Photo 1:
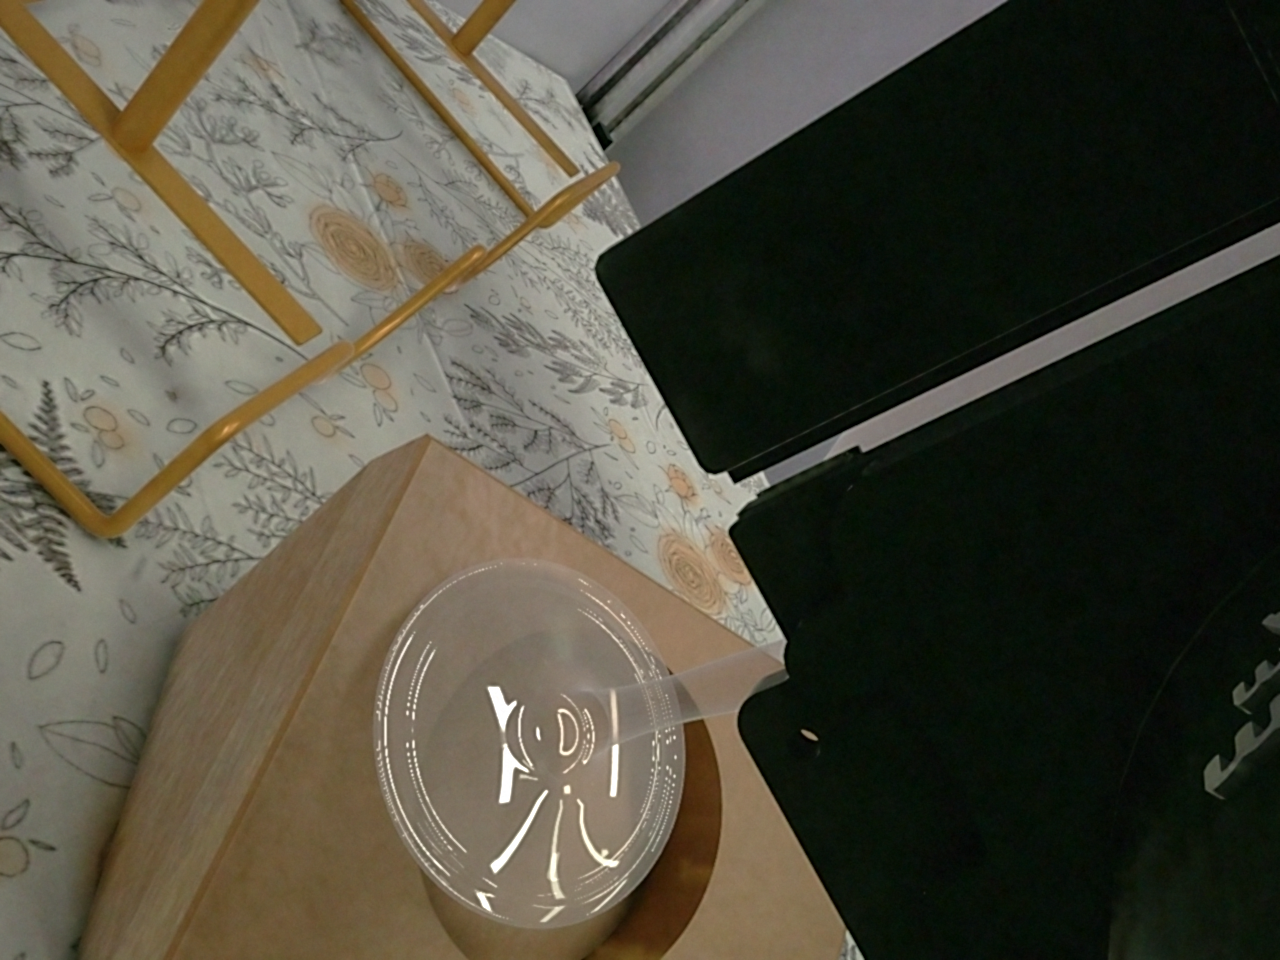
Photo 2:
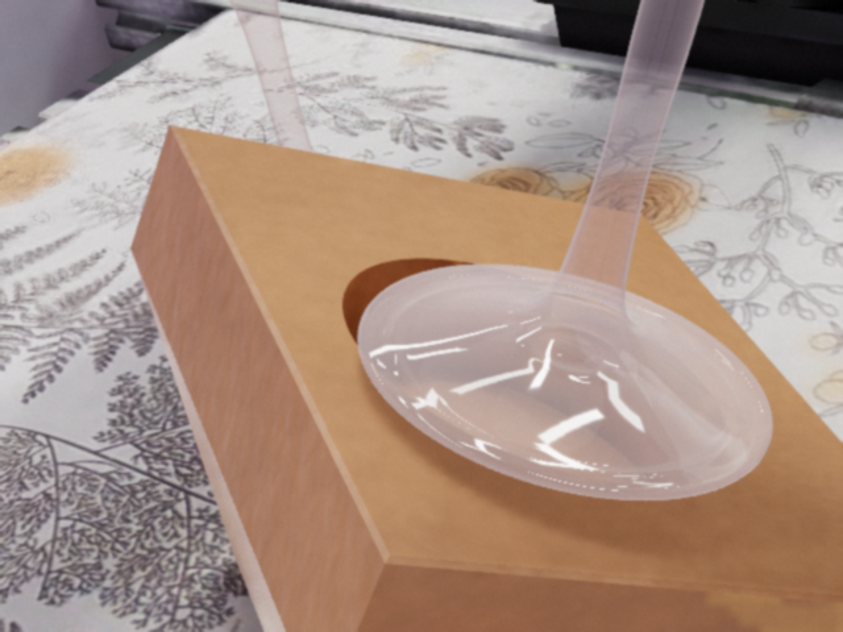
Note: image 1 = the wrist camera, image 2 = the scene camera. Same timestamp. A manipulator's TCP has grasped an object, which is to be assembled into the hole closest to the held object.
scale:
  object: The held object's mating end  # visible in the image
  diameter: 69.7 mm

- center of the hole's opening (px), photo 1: [579, 807]
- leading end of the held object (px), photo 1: [537, 736]
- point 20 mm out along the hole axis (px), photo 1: [635, 810]
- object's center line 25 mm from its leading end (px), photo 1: [614, 715]
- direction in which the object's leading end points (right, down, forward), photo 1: [-0.60, 0.29, 0.74]
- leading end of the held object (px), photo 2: [564, 378]
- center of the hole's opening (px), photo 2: [537, 363]
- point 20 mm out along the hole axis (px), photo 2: [579, 265]
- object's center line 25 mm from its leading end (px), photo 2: [602, 246]
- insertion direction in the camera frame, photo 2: [-0.33, 0.85, 0.41]
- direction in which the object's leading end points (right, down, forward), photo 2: [-0.21, 0.86, 0.47]
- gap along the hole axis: 8.0 mm
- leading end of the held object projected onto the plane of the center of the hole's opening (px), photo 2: [546, 419]
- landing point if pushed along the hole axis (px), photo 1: [517, 737]

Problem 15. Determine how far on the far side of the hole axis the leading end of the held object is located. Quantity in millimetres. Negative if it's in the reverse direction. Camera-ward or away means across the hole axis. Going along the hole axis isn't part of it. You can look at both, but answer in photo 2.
-19.4

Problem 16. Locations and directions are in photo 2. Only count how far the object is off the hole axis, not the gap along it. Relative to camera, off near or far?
Near

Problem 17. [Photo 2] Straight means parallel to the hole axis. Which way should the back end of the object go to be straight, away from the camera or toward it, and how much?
Away from the camera, 5 degrees.
